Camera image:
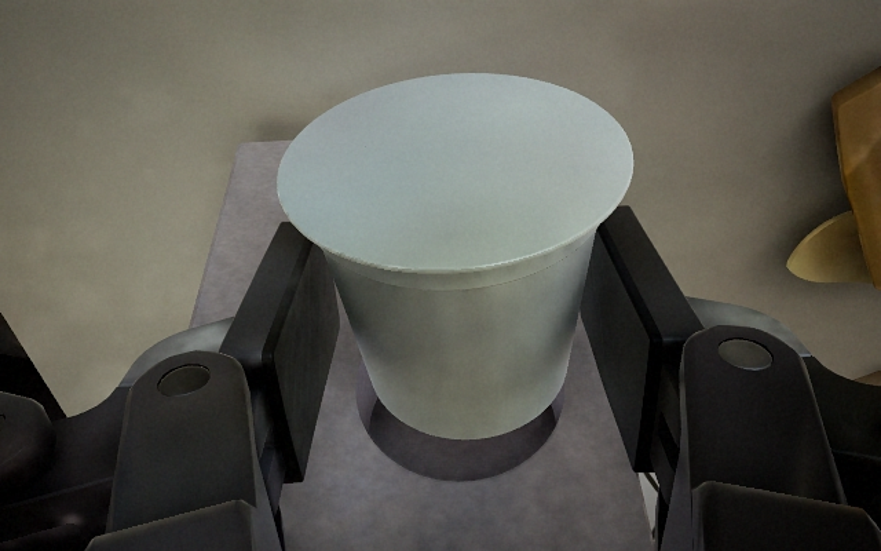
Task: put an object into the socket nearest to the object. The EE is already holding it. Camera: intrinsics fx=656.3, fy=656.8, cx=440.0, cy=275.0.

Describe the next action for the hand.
Tilt the object's rear end 8° closer to the camera, pivoting on its leading end. Move the object 1.8 mm left. Then push it straight in.
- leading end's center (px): (467, 355)
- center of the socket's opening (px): (459, 380)
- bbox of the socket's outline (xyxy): [355, 298, 564, 481]
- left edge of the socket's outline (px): (355, 385)
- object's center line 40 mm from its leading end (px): (454, 179)
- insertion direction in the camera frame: [0.05, 0.64, 0.77]
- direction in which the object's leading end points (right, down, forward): [0.08, 0.74, 0.67]
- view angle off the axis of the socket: 31°
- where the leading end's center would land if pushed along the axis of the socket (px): (468, 379)
